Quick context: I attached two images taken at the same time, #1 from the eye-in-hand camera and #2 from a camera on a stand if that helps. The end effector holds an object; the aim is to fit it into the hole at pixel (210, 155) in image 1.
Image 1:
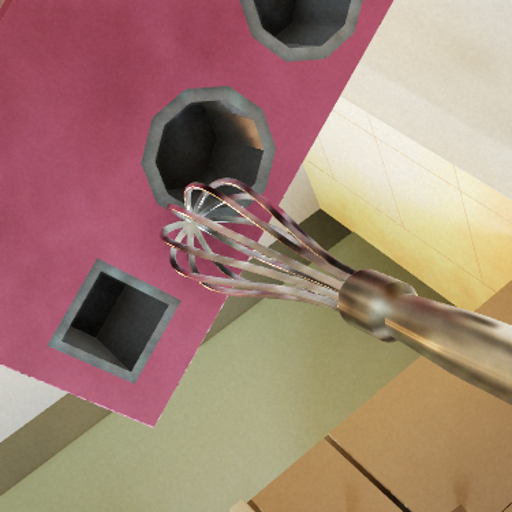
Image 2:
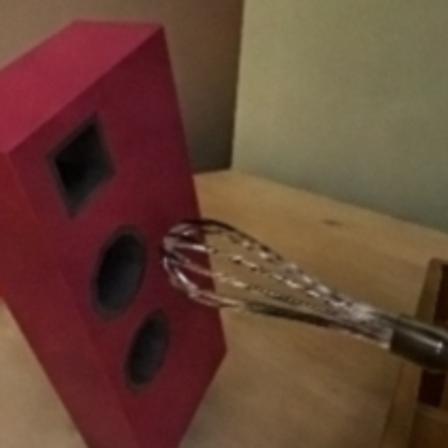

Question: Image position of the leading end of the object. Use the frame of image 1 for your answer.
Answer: (191, 221)
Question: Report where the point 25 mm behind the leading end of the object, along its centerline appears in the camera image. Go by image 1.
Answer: (257, 250)
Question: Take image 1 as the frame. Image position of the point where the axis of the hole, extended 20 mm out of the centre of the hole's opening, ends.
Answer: (251, 169)
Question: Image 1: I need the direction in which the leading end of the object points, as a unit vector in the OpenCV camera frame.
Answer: [-0.61, -0.27, 0.75]
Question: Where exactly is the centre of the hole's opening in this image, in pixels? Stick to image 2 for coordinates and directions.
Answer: (121, 272)
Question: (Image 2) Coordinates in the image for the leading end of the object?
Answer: (166, 244)
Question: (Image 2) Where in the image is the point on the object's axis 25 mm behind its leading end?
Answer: (255, 278)
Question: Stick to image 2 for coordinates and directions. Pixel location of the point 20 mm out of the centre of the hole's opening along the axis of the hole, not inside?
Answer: (183, 292)
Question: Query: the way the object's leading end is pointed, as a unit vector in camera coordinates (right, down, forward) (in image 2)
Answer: [-0.81, -0.24, 0.53]
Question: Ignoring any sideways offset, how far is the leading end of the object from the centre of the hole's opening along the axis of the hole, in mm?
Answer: 16 mm
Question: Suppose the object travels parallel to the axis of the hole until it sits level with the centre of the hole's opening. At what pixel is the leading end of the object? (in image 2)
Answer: (115, 230)
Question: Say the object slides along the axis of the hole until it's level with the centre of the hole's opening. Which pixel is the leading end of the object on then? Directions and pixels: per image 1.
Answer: (163, 207)
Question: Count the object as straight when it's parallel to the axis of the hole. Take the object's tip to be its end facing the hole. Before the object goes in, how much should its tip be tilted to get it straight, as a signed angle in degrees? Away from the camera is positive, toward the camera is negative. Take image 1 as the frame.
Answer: +5.1°
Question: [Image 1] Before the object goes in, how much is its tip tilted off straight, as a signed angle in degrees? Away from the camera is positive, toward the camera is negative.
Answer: -5.1°
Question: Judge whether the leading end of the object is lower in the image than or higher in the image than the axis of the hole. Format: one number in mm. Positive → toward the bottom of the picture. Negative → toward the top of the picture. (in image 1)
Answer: 13
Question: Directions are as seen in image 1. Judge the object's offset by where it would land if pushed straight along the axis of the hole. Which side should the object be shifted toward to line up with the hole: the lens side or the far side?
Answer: the far side
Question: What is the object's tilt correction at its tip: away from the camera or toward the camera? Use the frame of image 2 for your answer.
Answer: The tip needs 2.0° toward the camera.
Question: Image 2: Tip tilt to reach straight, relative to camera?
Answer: 2.0° toward the camera.
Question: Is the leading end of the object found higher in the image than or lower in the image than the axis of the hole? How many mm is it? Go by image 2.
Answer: 10 mm higher
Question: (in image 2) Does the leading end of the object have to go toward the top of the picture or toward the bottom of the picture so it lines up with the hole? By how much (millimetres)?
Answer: 10 mm down
